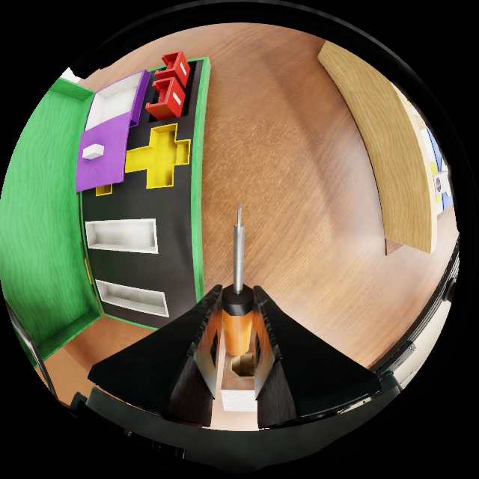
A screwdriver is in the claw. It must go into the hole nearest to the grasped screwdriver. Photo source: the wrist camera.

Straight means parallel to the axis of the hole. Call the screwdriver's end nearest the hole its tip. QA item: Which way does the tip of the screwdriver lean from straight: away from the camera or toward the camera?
The tip leans 11° away from the camera.

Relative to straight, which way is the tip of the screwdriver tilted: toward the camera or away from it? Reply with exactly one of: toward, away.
away

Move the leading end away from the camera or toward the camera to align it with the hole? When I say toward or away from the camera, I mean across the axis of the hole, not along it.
toward

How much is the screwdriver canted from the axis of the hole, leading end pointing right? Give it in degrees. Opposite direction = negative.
-1

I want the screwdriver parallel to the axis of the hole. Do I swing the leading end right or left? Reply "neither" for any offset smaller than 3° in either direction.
neither
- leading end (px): (237,346)
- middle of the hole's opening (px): (246,364)
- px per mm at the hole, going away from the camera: 1.0
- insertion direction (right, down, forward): [-0.01, 0.98, 0.21]
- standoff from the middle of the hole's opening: 2.4 mm
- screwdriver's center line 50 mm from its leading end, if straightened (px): (237,295)
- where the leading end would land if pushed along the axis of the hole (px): (237,348)
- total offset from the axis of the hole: 18.4 mm
